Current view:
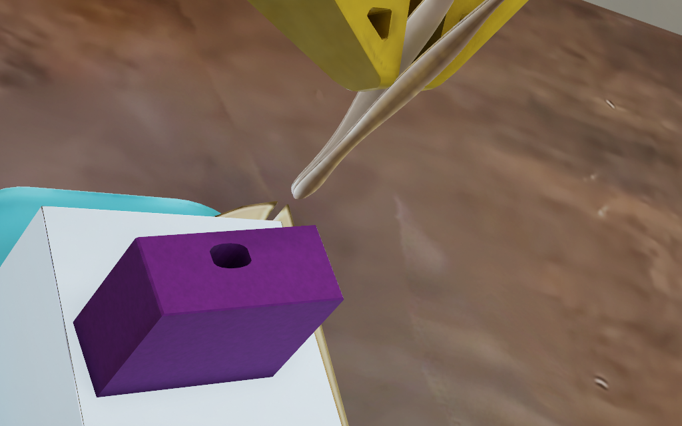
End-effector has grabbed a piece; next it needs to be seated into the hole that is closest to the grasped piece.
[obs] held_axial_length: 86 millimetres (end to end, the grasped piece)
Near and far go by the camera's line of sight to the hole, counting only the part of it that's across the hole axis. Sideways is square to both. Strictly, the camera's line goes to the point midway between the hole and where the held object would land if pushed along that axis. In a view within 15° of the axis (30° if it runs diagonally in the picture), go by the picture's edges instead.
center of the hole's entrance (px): (230, 255)
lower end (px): (298, 194)
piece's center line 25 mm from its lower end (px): (355, 127)
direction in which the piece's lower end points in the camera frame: [-0.47, 0.52, 0.71]
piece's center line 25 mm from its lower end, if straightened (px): (353, 127)
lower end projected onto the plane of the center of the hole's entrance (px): (246, 256)
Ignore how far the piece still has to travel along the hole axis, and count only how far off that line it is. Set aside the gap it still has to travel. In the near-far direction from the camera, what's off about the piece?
It's too far from the camera.
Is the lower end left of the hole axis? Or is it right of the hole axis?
right
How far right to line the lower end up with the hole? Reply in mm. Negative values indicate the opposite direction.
-3
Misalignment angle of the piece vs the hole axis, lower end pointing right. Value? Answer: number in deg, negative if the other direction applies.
-1
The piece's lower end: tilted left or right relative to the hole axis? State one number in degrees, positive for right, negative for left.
-1
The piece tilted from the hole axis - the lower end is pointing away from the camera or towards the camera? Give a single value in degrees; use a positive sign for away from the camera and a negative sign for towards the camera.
-1
